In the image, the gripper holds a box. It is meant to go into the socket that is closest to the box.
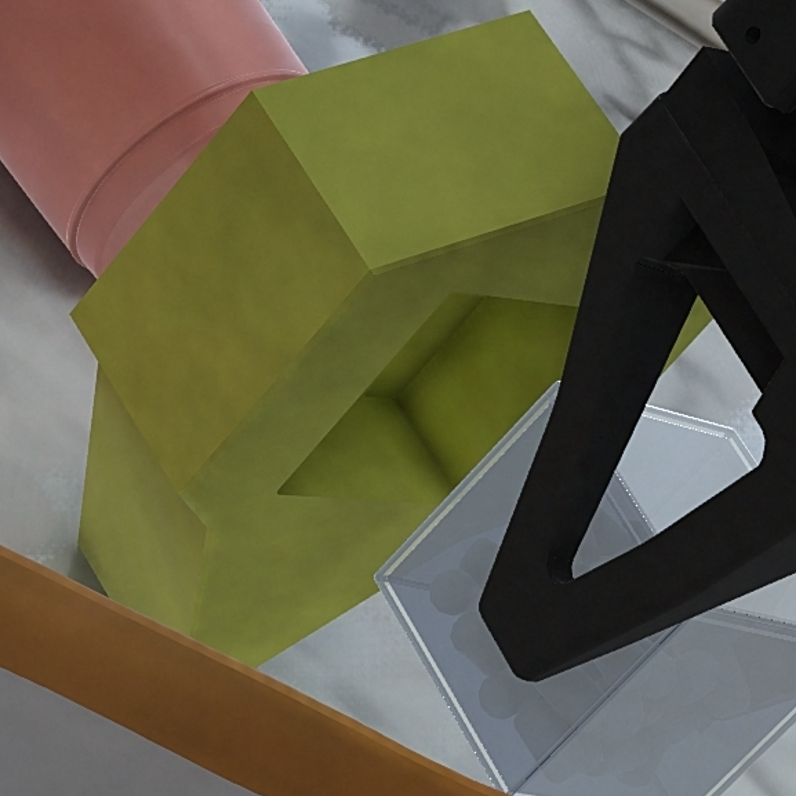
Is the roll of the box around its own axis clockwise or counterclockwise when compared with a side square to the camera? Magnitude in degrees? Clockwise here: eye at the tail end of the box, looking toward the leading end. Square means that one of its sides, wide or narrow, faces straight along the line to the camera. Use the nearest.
counterclockwise, 27°
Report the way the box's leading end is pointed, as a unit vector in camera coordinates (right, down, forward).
[-0.43, -0.70, 0.57]
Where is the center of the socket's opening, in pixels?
(458, 403)
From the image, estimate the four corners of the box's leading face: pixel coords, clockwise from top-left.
(555, 376), (735, 426), (553, 613), (368, 575)
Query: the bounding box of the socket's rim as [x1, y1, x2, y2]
[273, 291, 639, 506]
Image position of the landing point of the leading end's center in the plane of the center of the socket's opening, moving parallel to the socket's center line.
(481, 390)
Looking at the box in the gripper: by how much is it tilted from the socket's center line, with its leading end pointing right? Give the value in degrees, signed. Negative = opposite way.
2
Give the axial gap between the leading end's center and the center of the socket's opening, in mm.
22.0 mm
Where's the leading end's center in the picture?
(554, 499)
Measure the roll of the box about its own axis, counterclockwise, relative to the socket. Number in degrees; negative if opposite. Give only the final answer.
-4
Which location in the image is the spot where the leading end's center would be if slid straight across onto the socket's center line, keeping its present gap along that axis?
(531, 513)
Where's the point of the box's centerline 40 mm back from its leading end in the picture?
(681, 704)
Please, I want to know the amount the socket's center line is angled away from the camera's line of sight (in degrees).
63°
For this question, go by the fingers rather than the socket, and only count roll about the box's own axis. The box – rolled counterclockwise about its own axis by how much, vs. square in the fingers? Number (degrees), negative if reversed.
1
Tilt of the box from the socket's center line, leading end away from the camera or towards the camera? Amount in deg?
away, 5°
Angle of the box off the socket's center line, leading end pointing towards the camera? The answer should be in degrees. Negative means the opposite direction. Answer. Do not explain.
-5
